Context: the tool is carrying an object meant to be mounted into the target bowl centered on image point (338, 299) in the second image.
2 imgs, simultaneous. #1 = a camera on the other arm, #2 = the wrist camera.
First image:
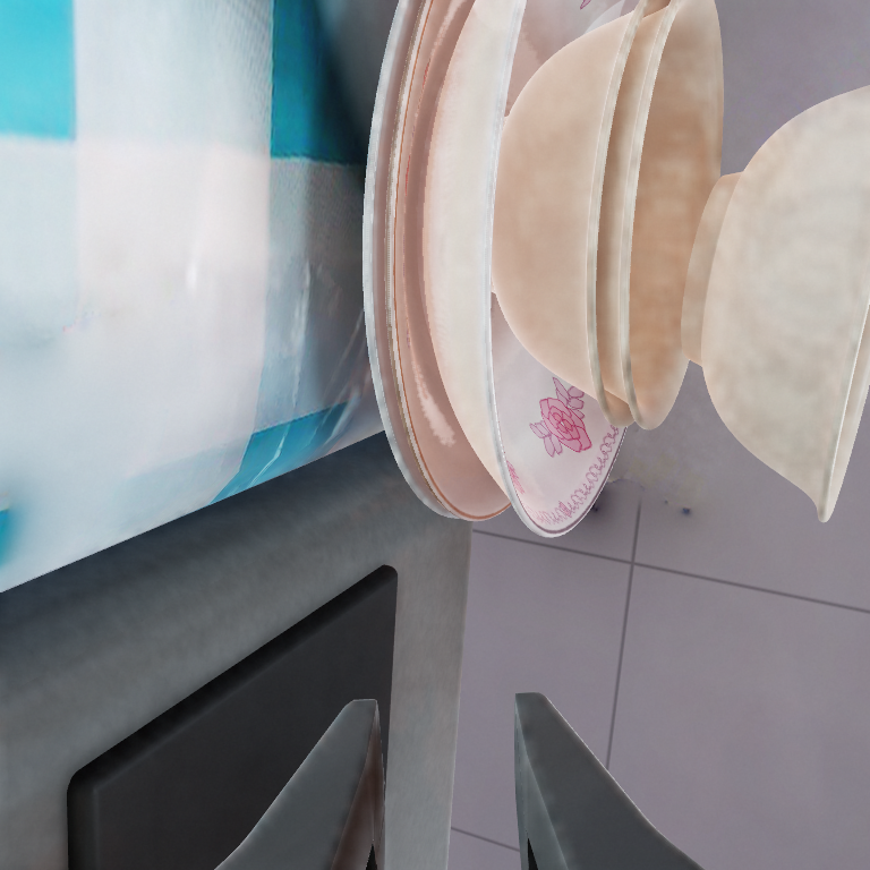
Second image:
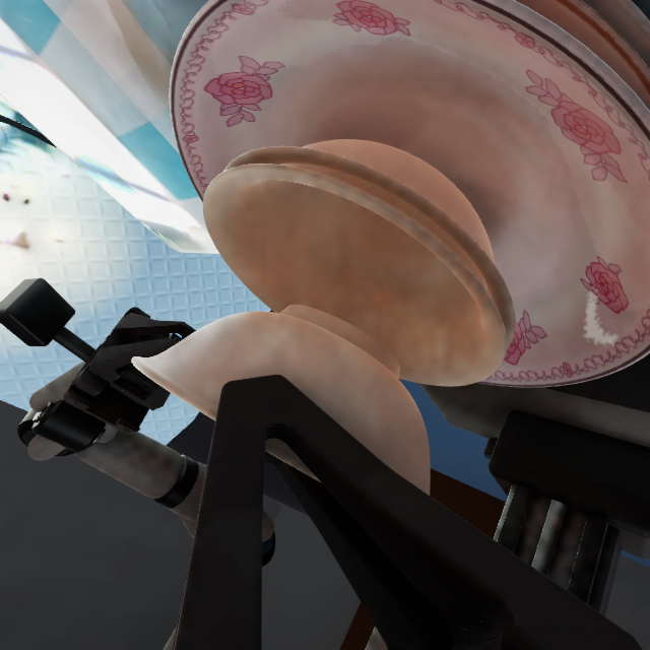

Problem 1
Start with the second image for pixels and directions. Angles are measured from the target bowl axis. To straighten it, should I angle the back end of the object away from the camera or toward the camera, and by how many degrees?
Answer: Toward the camera, 4.4 degrees
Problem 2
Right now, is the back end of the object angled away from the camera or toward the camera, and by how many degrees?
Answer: Away from the camera, 4.4 degrees
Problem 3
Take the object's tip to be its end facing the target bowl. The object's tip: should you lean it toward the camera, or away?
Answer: away
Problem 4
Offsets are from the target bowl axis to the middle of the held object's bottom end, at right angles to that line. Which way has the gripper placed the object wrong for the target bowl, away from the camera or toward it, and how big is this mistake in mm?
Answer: Away from the camera, 11.2 mm.
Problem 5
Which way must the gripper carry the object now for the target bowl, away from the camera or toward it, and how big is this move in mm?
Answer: Toward the camera, 11.2 mm.
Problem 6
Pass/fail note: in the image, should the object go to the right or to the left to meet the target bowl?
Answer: To the left
